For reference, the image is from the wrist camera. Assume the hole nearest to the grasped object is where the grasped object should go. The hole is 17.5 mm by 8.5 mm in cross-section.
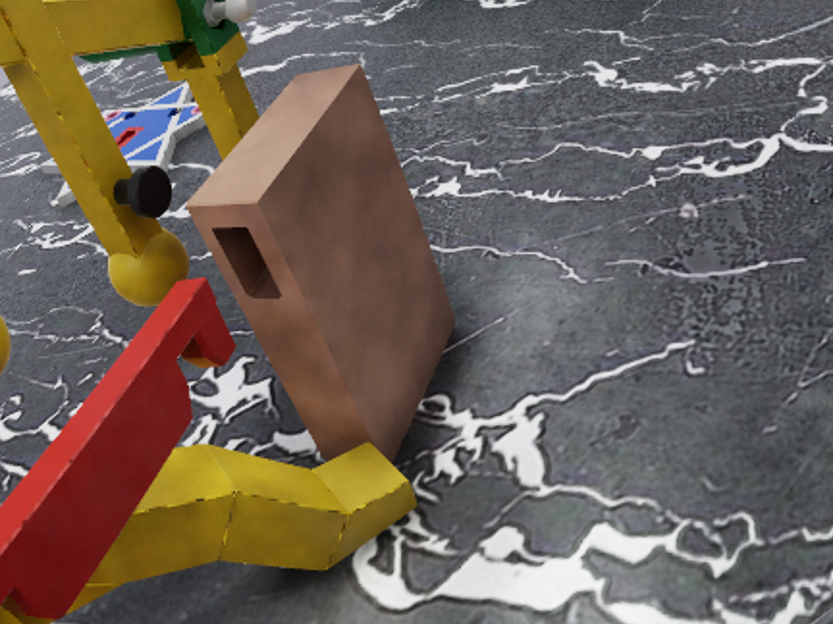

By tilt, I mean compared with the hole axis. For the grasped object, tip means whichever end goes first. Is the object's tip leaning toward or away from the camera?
It's leaning away from the camera.
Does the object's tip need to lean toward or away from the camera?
It needs to lean toward the camera.
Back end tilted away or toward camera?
toward
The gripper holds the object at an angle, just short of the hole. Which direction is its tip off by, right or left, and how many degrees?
Left, 2.1 degrees
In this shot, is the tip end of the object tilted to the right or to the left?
It's tilted to the left.
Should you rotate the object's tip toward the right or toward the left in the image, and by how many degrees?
Toward the right, 2.1°
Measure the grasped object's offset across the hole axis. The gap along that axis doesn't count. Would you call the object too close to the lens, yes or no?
Yes
